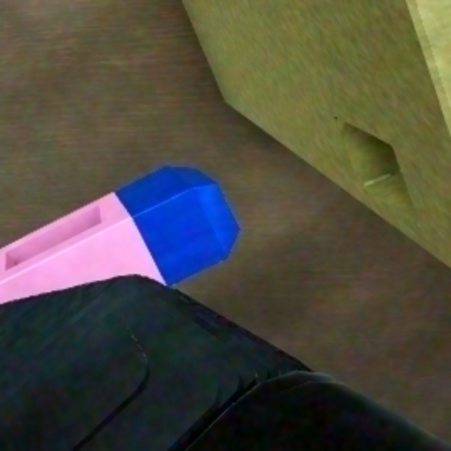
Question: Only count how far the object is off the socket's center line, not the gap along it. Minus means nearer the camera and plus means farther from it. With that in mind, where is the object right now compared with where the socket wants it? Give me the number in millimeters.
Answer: -4.9 mm
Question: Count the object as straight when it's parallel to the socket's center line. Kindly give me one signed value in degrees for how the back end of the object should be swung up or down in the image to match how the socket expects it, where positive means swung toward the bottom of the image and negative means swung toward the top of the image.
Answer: -4°
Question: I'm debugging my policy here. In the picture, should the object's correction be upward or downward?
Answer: Downward
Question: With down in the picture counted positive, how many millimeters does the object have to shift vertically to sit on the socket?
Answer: 4.5 mm
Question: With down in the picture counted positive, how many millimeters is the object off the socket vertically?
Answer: -4.5 mm
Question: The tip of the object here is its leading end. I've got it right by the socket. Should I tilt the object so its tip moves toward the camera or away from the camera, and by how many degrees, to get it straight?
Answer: Tip toward the camera, 6°
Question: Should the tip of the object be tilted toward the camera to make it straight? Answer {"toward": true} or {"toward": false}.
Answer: {"toward": true}
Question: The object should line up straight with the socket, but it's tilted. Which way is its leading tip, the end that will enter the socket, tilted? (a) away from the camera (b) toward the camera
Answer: a
